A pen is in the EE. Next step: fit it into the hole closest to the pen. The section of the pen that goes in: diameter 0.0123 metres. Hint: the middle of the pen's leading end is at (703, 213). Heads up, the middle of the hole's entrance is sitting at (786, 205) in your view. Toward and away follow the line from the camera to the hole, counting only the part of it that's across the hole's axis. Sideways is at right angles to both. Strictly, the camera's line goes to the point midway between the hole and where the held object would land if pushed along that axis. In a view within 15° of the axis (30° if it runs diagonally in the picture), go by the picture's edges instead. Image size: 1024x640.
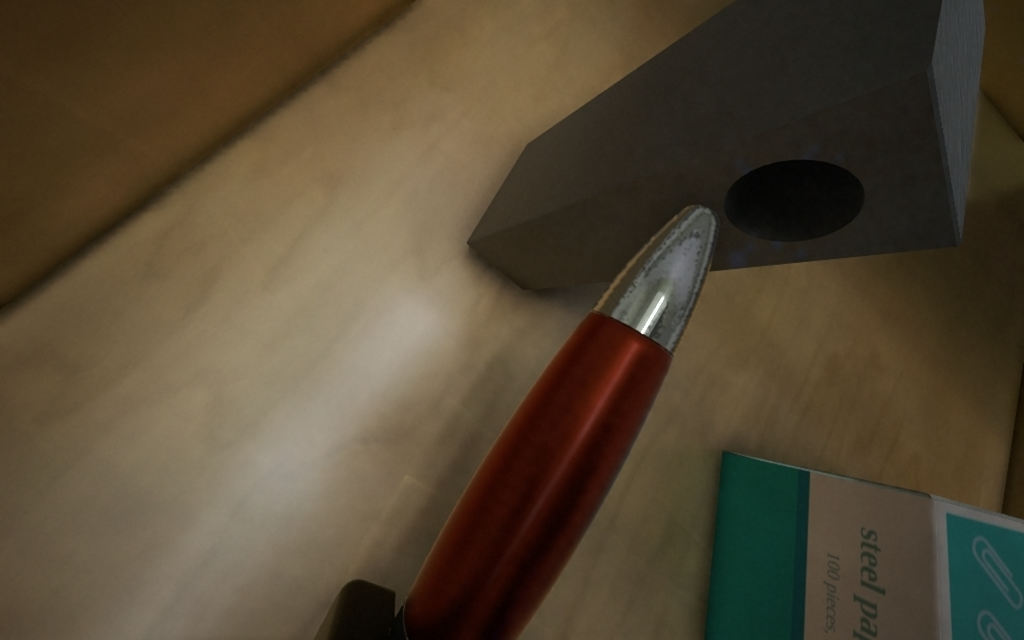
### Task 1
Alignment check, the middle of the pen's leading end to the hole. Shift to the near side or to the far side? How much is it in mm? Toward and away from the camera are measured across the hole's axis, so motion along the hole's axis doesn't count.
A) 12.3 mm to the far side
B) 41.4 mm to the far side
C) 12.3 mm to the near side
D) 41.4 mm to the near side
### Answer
A
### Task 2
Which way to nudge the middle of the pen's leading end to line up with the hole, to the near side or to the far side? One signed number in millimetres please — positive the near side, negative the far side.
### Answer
-12.3
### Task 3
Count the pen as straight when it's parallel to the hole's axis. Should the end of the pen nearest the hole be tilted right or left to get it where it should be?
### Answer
left
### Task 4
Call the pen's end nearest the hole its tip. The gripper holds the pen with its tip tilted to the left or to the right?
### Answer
The tip is tilted to the right.
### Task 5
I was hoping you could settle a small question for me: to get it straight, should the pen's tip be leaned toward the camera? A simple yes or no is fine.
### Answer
No
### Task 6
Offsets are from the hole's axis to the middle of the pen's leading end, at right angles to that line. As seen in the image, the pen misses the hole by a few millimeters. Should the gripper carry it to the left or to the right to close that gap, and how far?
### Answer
To the right, 8.1 mm
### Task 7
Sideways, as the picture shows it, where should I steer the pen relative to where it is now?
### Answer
Further right
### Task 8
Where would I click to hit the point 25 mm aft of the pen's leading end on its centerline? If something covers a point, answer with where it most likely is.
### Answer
(580, 411)
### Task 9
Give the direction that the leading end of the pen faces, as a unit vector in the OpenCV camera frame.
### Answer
[0.52, -0.85, -0.02]
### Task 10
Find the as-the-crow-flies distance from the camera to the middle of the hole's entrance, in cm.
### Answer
6.3 cm
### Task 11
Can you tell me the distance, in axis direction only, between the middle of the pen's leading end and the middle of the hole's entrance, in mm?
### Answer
14.3 mm
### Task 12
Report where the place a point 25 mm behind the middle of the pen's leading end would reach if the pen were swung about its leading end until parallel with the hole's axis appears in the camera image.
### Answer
(618, 432)
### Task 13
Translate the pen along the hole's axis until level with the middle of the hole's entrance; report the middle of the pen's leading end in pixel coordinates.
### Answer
(738, 122)
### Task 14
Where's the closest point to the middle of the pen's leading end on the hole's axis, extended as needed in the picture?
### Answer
(760, 291)
